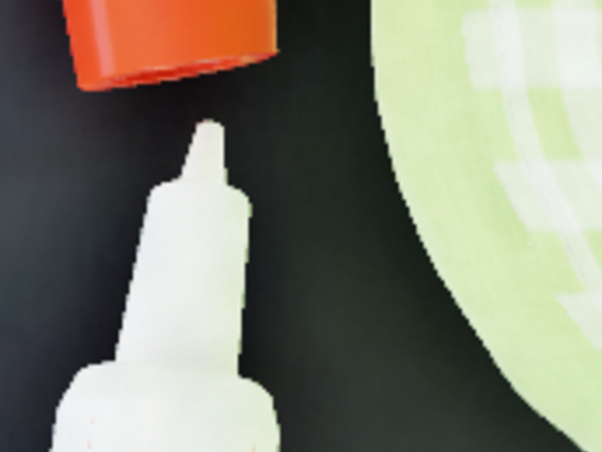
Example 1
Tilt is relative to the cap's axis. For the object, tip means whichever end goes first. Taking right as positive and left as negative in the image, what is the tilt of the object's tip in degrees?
14°
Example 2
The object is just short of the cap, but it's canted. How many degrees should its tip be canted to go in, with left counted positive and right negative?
+14°
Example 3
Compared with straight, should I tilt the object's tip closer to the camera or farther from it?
Closer to the camera.
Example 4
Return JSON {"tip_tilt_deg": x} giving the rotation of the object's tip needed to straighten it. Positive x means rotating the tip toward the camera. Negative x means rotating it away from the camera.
{"tip_tilt_deg": 19}
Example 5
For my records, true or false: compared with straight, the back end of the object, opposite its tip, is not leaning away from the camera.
True
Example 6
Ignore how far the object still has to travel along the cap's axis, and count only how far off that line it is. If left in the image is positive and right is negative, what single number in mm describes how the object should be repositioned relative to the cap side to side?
+2.2 mm
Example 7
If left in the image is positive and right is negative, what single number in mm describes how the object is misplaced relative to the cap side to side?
-2.2 mm
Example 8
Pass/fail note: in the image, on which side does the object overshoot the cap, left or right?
Right
